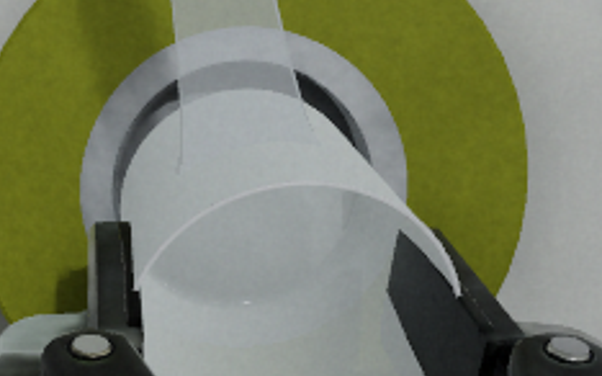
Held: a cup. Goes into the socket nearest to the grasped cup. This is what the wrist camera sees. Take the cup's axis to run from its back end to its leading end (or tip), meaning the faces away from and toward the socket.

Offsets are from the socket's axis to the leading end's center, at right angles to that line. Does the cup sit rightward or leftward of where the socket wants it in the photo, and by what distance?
Leftward, 1 mm
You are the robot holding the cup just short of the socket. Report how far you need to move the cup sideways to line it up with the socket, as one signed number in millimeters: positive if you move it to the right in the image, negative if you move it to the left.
+1 mm
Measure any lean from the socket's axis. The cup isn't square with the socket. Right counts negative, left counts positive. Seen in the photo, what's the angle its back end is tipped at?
-5°
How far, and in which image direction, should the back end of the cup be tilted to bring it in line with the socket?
5° to the left
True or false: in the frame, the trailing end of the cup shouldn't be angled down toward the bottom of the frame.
True
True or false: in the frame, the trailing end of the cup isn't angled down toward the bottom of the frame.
False
